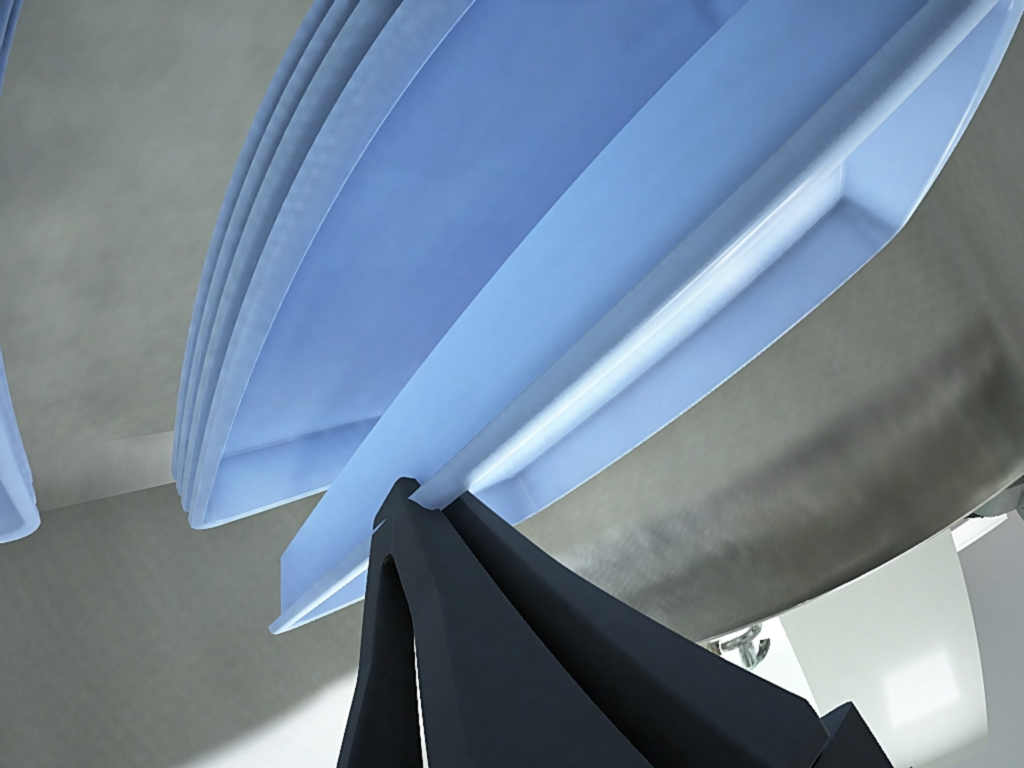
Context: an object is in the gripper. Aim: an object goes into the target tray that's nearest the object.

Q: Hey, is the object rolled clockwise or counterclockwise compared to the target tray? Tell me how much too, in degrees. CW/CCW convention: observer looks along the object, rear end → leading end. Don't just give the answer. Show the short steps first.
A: Across its leading end, its midline runs from (416, 510) to (842, 121)
Matched to the target tray, that would run from (418, 509) to (842, 119)
So it's rolled about 1° clockwise
=> clockwise, 1 degree
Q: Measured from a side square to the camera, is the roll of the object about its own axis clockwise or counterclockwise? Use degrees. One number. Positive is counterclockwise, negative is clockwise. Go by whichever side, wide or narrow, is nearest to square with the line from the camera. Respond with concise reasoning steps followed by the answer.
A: Across its leading end, its midline runs from (416, 510) to (842, 121)
Square to the camera, that would run from (330, 533) to (818, 200)
So it's rolled about 28° counterclockwise
=> 28
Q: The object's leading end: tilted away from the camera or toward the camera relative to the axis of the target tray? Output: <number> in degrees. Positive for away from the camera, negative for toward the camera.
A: 5
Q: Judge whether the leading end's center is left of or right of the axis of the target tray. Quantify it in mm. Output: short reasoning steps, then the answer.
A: Leading end at (576, 369), target tray at (502, 342)
Gap along the axis ≈ 21.6 mm
Pushed straight in, it lands at (547, 322)
Its miss has a component of 49.2 px right
Scale that way ≈ 2.68 px/mm
Offset = 49.2 / 2.68 = 18.4 mm
=> right, 18.4 mm
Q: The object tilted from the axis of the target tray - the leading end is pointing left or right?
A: left
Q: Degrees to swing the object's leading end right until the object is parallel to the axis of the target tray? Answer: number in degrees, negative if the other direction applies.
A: 3
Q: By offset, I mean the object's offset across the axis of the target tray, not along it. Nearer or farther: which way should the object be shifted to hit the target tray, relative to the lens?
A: Nearer
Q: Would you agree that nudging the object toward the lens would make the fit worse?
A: No
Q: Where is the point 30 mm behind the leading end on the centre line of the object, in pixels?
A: (621, 437)
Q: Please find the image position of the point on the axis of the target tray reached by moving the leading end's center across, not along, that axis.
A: (531, 392)
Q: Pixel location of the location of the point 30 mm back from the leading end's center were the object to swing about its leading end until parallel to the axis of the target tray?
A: (618, 440)
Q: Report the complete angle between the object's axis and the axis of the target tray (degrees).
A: 6 degrees
